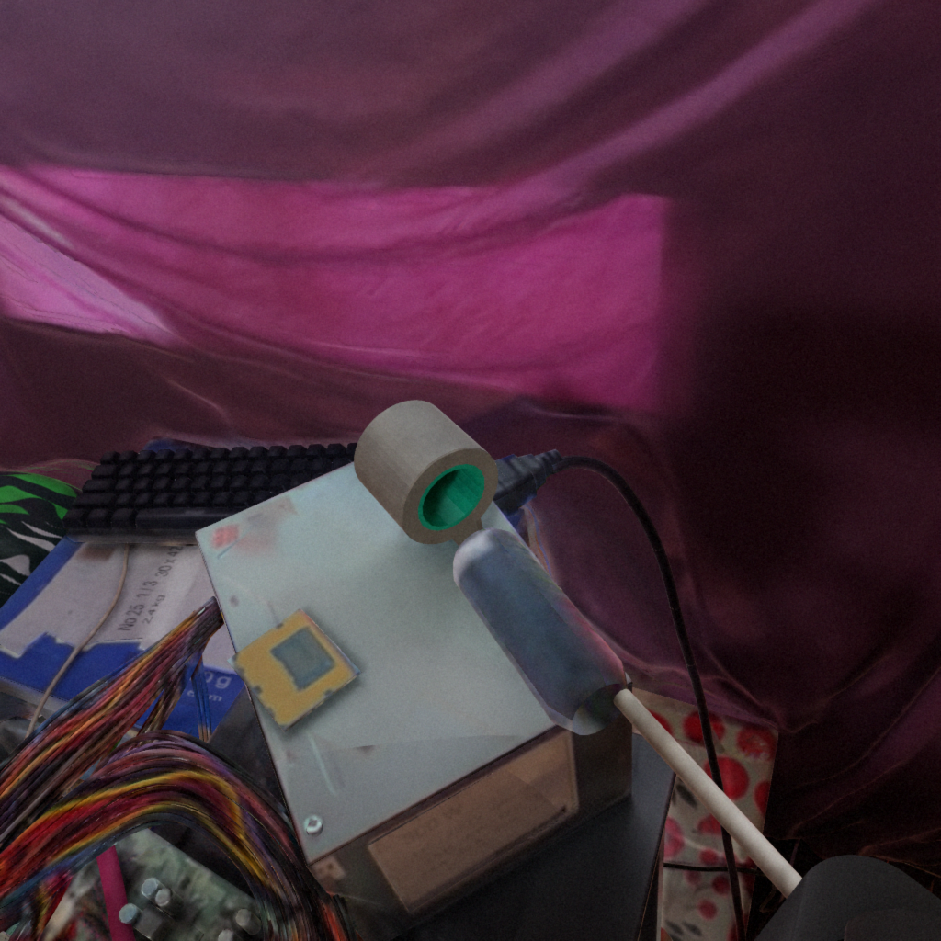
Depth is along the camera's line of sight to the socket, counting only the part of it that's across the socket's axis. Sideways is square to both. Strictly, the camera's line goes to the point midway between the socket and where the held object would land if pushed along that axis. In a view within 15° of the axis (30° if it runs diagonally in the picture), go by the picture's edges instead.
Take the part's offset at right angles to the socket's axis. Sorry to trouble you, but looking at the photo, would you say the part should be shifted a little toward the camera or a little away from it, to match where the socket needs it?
away
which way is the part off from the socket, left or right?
left
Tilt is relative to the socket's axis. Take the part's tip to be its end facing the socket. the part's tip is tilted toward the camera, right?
no
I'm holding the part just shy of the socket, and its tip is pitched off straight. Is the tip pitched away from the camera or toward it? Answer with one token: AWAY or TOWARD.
AWAY
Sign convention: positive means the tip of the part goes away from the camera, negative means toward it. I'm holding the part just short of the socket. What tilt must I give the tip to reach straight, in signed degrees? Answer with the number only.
-7
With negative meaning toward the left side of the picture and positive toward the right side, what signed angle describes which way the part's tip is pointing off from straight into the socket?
+3°
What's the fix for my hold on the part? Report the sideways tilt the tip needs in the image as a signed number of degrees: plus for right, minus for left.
-3°
